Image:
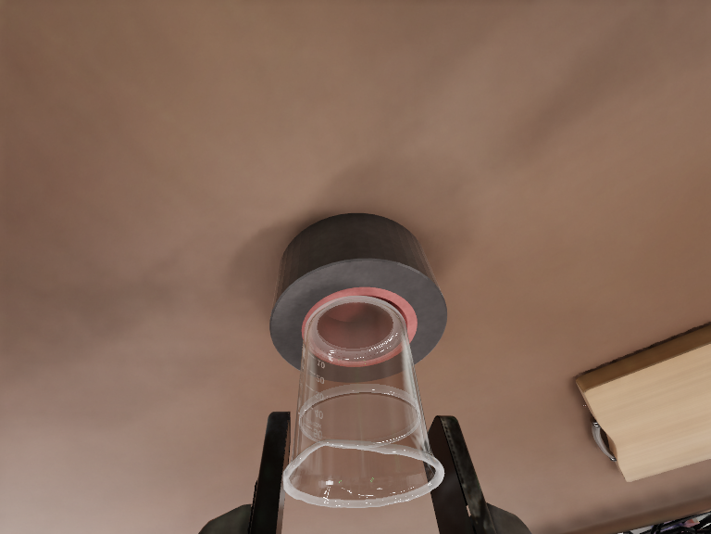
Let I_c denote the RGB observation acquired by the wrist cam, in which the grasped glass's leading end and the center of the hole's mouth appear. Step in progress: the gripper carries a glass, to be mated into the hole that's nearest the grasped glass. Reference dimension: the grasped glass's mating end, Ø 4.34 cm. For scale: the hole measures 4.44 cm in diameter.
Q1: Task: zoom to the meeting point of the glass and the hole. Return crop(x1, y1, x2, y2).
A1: crop(120, 134, 520, 534)
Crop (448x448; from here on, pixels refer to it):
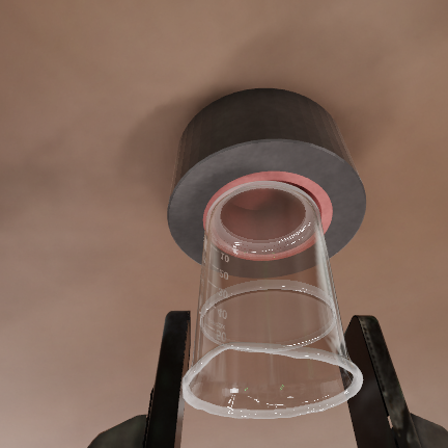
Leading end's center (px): (263, 214)
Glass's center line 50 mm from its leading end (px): (269, 350)
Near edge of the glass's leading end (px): (258, 177)
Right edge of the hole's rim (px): (321, 214)
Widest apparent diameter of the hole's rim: 108 px
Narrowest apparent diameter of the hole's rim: 73 px
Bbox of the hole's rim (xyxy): [214, 180, 321, 254]
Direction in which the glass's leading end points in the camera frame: [-0.04, -0.65, 0.76]
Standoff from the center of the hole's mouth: 0.44 cm
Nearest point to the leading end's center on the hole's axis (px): (269, 228)
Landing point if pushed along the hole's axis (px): (262, 206)
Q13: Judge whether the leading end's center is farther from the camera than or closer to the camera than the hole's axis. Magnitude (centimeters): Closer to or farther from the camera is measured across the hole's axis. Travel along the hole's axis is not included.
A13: Closer, 0.88 cm
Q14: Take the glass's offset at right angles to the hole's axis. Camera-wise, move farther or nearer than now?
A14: Farther
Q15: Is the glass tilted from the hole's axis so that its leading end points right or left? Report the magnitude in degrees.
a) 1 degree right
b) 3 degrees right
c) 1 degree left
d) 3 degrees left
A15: b
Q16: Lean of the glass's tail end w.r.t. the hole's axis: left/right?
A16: Left
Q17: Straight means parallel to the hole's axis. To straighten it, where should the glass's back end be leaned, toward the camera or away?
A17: It should be leaned toward the camera.
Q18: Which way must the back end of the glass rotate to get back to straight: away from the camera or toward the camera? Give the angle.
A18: Toward the camera, 3°
